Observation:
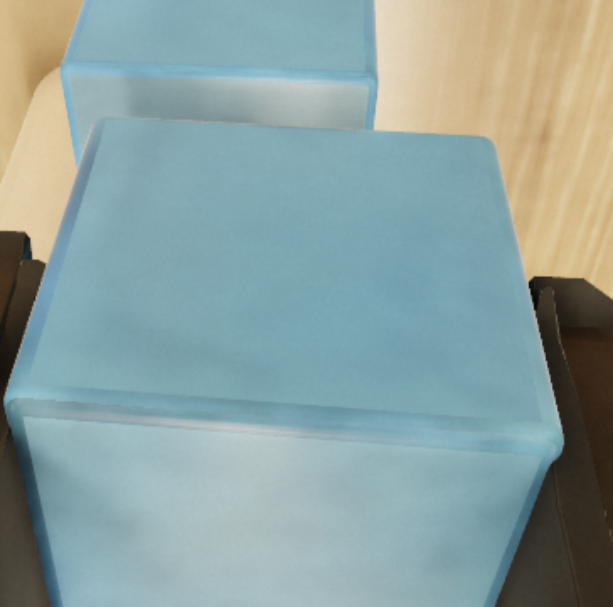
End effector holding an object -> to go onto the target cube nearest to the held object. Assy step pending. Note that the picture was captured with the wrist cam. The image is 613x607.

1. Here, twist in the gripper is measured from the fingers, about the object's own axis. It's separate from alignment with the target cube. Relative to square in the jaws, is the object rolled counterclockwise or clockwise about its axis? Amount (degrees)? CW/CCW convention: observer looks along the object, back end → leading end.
0°

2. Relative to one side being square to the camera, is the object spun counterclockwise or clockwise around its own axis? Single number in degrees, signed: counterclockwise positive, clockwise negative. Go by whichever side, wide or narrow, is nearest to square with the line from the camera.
-1

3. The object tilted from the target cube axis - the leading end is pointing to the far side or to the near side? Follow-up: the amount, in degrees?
5° to the far side

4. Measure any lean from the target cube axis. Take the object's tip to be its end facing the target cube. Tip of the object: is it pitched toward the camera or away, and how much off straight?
Away, 5°

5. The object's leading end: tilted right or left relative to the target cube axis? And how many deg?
1° left

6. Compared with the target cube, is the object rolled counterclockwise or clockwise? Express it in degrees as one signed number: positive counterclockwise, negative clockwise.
-1

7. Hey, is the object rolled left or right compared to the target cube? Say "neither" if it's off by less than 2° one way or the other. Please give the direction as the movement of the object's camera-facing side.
neither

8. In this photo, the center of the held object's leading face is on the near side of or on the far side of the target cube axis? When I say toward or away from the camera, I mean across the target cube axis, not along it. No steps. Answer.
near side

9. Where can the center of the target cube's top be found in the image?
[220, 197]

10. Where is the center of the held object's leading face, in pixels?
[281, 276]

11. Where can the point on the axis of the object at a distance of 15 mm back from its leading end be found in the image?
[274, 411]

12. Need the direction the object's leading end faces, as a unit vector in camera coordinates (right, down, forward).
[0.08, -0.68, 0.73]

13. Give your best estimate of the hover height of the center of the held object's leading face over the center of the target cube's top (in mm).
13.1

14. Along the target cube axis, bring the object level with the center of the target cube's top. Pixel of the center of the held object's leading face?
[288, 175]
